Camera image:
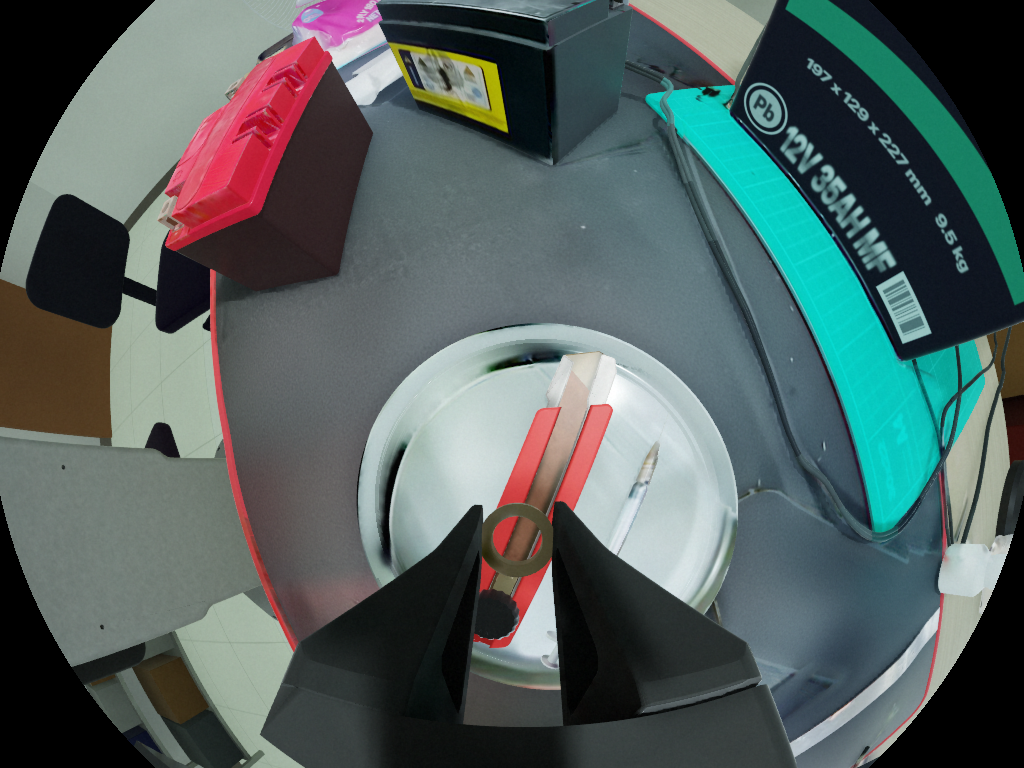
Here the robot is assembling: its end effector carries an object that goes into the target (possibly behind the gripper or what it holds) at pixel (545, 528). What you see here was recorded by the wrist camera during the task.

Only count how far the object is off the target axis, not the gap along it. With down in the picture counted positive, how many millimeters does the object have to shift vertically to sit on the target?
0.8 mm

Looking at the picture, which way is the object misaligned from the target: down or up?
Up

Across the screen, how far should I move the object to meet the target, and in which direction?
8.6 mm to the right

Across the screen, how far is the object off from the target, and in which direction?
8.6 mm to the left

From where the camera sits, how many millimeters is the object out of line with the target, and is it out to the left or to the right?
8.6 mm, to the left

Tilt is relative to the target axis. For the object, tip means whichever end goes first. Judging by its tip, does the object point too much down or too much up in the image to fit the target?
down
